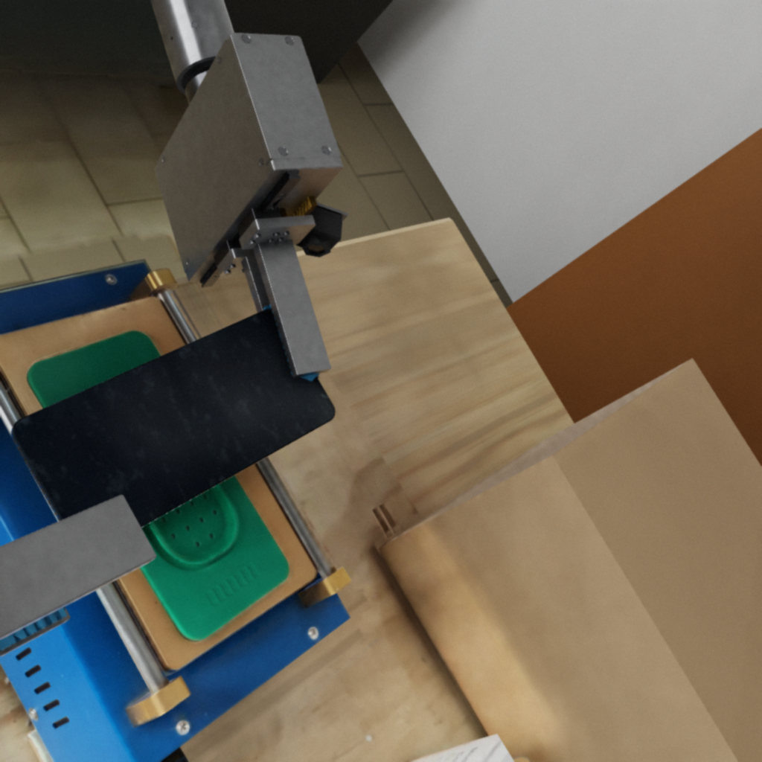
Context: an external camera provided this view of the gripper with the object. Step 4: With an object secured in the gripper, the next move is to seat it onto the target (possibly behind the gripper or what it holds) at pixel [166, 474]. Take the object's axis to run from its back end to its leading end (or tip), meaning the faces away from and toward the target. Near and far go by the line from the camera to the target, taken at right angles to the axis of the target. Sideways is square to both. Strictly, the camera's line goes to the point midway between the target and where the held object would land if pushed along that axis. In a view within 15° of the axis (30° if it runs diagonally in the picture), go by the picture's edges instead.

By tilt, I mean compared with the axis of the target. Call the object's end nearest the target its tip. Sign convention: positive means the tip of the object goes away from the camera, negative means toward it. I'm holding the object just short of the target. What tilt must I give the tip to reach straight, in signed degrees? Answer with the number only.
-14.5
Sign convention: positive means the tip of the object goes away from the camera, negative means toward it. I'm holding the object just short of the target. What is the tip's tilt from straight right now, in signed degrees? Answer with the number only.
14.5
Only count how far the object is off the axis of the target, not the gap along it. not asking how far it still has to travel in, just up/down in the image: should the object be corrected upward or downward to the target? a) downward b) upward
a
